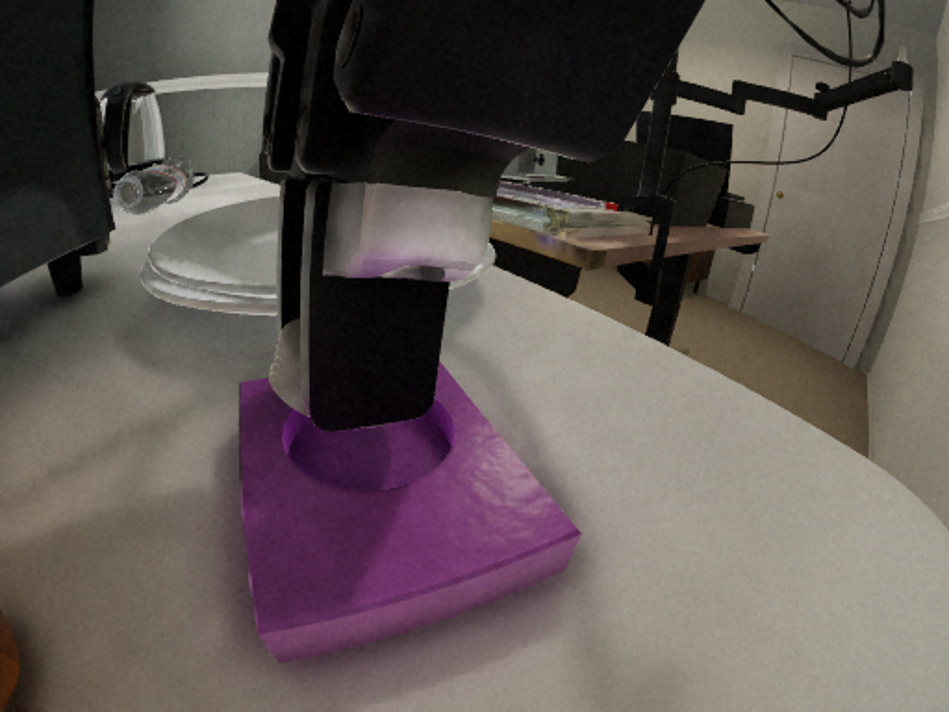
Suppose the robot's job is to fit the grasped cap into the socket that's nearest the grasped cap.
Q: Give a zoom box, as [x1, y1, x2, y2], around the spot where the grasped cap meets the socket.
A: [200, 220, 550, 570]
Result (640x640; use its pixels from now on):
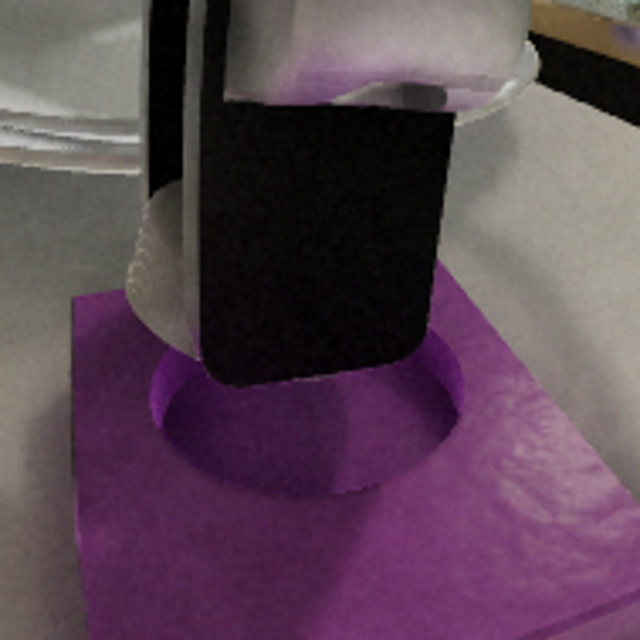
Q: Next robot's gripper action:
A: Swing the grasped cap's top 17° left and 5° towards the camera, pivoting on its bottom. Move the grasped cap 5.4 mm right and 7.4 mm towards the camera. Then guide it straight in.
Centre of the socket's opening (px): (306, 378)
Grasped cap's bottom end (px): (252, 306)
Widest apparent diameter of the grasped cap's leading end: 257 px
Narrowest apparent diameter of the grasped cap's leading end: 122 px
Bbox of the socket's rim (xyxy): [151, 293, 464, 495]
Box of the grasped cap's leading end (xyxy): [125, 247, 375, 382]
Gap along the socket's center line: 4.7 mm
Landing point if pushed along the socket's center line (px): (255, 341)
